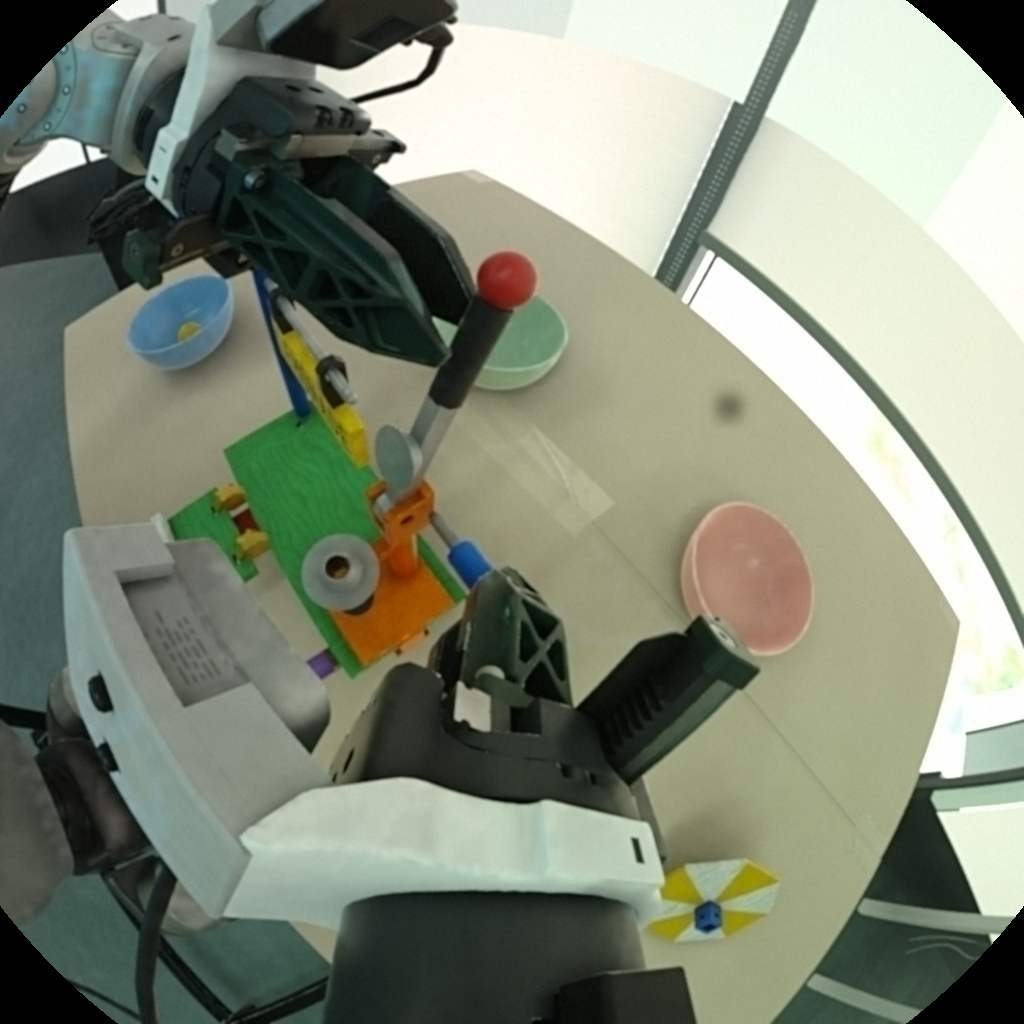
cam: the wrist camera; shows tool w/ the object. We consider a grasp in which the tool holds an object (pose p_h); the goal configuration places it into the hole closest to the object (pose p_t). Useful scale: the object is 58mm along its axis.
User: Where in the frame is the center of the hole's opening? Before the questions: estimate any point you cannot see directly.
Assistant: (406, 520)
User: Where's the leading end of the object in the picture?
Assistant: (431, 514)
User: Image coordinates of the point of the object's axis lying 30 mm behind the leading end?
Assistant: (468, 562)
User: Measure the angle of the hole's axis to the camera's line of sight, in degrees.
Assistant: 69°
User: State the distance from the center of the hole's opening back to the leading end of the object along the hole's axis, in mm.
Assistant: 2.7 mm
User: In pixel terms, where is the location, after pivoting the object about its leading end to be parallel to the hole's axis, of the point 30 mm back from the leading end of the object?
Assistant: (475, 569)
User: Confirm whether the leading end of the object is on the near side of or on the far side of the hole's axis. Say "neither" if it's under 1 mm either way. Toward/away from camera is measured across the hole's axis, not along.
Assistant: Far side
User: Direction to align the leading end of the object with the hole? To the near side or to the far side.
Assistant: Near side
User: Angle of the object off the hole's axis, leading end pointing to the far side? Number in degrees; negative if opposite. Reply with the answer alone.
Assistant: 21
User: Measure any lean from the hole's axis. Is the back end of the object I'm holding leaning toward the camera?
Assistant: Yes.
